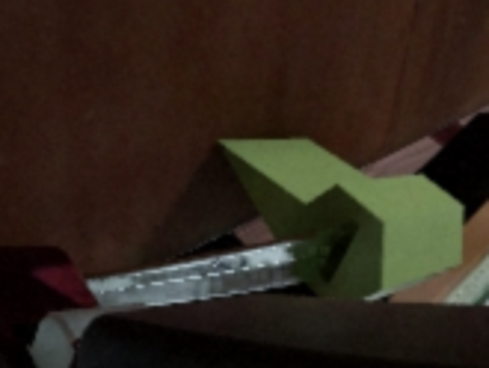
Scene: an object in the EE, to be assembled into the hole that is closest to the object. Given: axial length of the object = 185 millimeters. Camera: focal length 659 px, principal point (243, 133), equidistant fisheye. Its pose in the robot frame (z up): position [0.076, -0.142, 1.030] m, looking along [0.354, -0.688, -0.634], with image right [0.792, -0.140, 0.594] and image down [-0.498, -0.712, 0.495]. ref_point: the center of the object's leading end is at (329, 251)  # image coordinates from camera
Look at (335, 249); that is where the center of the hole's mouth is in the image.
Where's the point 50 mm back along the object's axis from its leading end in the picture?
(203, 276)
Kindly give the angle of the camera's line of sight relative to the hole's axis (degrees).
40°
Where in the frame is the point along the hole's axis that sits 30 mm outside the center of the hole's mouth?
(260, 264)
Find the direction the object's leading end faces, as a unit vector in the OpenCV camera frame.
[0.67, 0.02, 0.74]
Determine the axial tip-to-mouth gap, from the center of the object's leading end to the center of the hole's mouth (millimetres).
1.2 mm
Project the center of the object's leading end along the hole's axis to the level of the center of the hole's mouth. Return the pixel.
(332, 250)
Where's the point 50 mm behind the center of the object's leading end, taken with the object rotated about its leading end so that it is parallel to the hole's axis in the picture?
(191, 279)
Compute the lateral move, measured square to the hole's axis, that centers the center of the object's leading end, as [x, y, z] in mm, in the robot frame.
[0.7, 1.1, 0.9]
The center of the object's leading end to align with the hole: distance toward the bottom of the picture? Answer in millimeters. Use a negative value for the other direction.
-0.3
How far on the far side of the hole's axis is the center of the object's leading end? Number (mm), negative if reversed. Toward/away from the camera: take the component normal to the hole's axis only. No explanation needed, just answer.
1.5
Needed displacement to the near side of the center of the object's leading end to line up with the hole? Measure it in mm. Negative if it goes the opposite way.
1.5
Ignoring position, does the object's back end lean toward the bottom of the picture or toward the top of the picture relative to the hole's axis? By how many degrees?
0°
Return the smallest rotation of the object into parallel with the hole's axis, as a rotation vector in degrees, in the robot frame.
[-2, -3, 4]
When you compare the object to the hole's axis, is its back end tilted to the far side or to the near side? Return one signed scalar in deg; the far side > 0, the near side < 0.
-5
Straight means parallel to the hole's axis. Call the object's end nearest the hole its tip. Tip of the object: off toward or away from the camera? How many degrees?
Away, 5°
